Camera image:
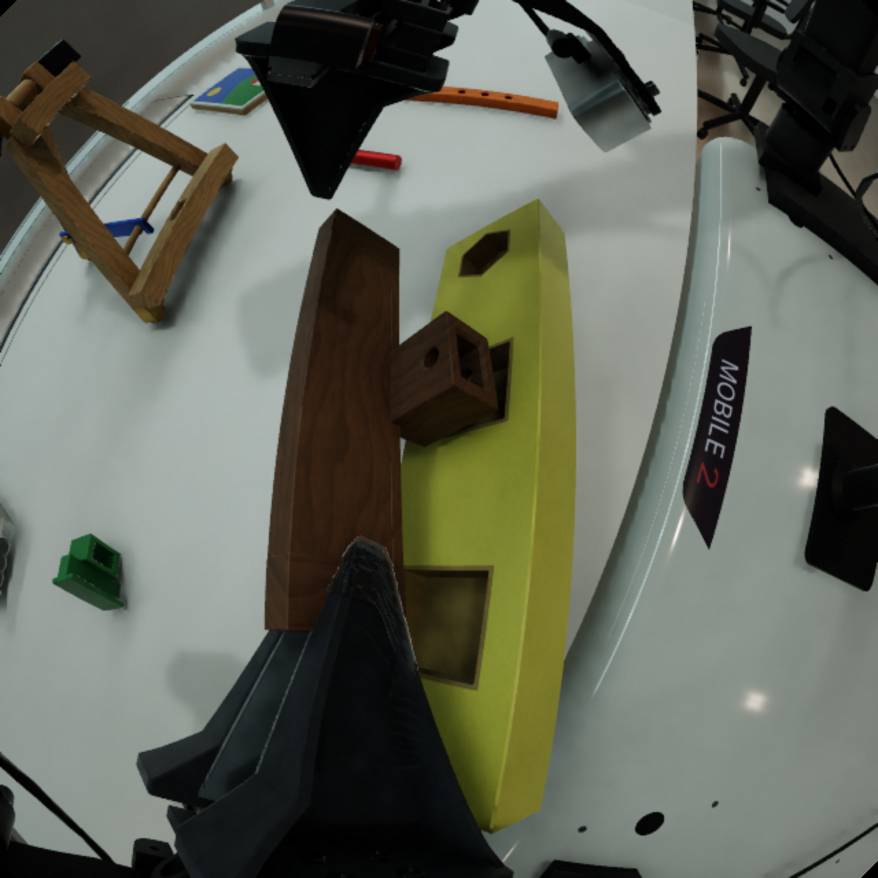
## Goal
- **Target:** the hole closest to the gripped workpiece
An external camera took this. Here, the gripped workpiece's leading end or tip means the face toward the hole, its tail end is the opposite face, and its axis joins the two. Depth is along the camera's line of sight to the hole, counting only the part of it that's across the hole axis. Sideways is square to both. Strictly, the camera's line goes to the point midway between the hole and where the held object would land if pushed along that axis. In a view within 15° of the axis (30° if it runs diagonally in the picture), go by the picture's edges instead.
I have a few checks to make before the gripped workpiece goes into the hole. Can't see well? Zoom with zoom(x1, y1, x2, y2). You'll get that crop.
zoom(220, 250, 490, 520)
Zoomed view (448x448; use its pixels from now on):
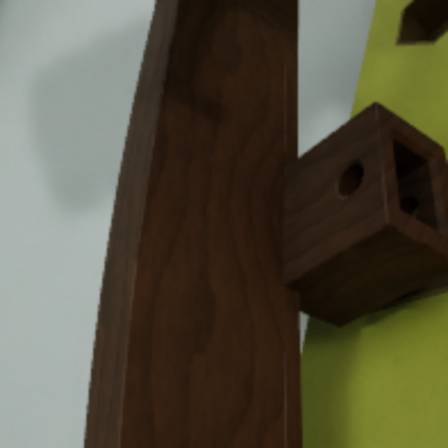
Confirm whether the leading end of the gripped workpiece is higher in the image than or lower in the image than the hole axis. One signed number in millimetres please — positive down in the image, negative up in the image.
3
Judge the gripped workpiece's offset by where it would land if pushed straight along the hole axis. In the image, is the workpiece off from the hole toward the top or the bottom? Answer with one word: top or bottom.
bottom
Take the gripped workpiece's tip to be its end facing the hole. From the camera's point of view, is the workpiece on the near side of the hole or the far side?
The near side.
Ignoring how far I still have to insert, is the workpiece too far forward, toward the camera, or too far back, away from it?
It's too far forward.
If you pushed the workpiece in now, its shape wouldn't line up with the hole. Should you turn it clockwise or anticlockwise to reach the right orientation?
Turn it clockwise.
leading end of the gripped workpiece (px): [392, 238]
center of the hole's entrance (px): [408, 234]
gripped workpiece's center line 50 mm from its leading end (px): [181, 130]
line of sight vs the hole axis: 52 degrees
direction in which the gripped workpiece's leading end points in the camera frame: [0.70, 0.29, 0.65]
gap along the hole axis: 6 mm
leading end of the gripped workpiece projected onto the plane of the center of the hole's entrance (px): [410, 251]
